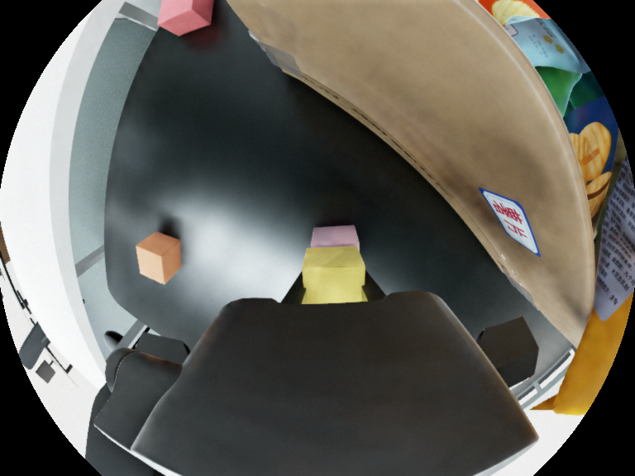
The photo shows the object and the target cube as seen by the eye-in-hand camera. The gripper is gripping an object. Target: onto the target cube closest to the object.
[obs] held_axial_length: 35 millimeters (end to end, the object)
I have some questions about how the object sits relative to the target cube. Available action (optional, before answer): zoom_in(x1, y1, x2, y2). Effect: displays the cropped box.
zoom_in(260, 240, 380, 360)
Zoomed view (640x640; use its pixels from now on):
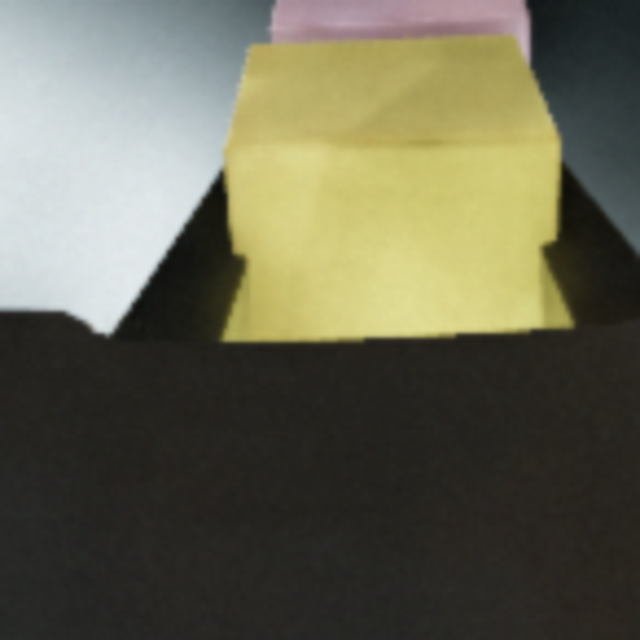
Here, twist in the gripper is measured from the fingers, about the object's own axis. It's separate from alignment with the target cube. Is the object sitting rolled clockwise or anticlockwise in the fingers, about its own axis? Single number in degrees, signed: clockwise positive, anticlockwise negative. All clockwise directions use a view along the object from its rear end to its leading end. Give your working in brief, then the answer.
Across its leading end, its midline runs from (258, 162) to (515, 152)
Square in the fingers, that would run from (258, 163) to (515, 151)
So it's rolled about 0°
Answer: 0
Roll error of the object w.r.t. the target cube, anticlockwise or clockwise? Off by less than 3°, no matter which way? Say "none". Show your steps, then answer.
Across its leading end, its midline runs from (258, 162) to (515, 152)
Matched to the target cube, that would run from (258, 166) to (515, 149)
So it's rolled about 2° clockwise
Answer: none
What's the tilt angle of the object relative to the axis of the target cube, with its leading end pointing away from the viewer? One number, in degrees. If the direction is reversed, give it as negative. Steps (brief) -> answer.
If it were straight, the object would be seen about 32° from end-on
It's seen about 24° from end-on
Its rear end leans 32 - 24 = 8° toward the viewer, so its leading end points away from the viewer
Answer: +8
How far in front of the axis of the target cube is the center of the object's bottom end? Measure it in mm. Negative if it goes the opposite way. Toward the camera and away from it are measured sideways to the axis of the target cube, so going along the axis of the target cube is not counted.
-0.4
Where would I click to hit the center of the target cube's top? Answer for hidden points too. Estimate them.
(407, 135)
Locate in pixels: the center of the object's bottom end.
(387, 158)
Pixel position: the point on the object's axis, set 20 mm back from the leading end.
(391, 226)
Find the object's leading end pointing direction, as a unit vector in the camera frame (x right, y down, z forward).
[0.04, -0.27, 0.96]
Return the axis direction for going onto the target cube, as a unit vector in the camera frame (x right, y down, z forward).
[0.04, -0.41, 0.91]
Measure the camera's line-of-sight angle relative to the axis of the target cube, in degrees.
31
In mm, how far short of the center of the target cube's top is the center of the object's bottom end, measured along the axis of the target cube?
5.1 mm
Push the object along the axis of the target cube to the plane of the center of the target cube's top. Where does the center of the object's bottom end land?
(386, 139)
